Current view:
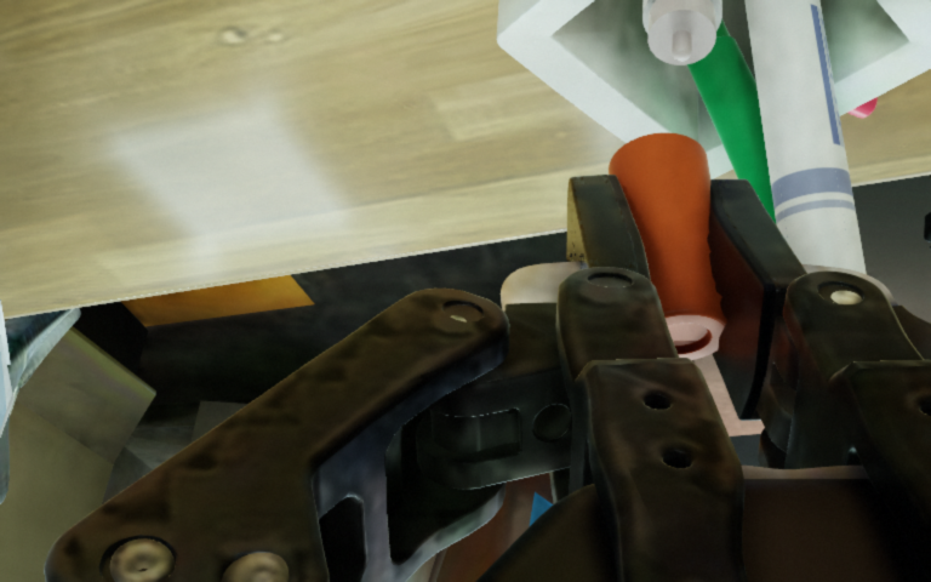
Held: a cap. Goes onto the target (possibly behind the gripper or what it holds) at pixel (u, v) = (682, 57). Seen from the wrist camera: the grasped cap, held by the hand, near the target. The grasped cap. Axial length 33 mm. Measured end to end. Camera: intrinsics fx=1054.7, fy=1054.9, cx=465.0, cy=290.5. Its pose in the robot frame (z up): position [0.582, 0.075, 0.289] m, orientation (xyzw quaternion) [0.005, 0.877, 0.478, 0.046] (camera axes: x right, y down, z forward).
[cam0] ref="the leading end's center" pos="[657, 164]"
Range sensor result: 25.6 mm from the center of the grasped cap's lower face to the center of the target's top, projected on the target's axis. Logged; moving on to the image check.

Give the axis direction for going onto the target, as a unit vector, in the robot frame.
[0.00, 0.00, -1.00]

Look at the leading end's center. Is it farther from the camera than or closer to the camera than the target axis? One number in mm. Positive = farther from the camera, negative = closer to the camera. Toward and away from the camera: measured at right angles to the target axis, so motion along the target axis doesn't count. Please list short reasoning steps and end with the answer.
Leading end at [657, 164], target at [682, 57]
Gap along the axis ≈ 25.6 mm
Pushed straight on, it lands at [654, 51]
Its miss has a component of 8.3 px closer to the camera
Scale that way ≈ 4.14 px/mm
Offset = 8.3 / 4.14 = 2.0 mm
So: -2.0

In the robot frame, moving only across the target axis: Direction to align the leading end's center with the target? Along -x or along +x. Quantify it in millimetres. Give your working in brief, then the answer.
Move right ≈ 4.8 mm, along [-0.99, -0.13, 0.00]
Move farther from the camera ≈ 2.0 mm, along [-0.13, 0.99, 0.00]
x: 4.8 × -0.99 + 2.0 × -0.13 = -5.0 mm
So: 5.0 mm -x

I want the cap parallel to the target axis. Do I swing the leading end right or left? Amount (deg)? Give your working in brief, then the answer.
Leading end at [657, 164]
30 mm back along its center line: [678, 322]
If it were straight, that would be at [662, 322]
The difference has a component of 16.6 px right
At about 6.94 px/mm, that's 16.6 / 6.94 = 2.4 mm
Its back end leans asin(2.4 / 30) = 5° that way, so its leading end points left
So: 5° right

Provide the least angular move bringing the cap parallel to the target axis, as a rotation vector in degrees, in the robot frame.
[0, 5, 0]

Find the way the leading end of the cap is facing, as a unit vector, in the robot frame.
[0.08, 0.01, -1.00]

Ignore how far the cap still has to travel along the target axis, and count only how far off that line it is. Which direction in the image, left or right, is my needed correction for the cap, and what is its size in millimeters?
Right, 4.8 mm

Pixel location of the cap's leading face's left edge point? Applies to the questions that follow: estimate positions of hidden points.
[608, 170]

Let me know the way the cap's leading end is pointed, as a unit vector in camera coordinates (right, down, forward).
[0.00, -0.84, 0.55]
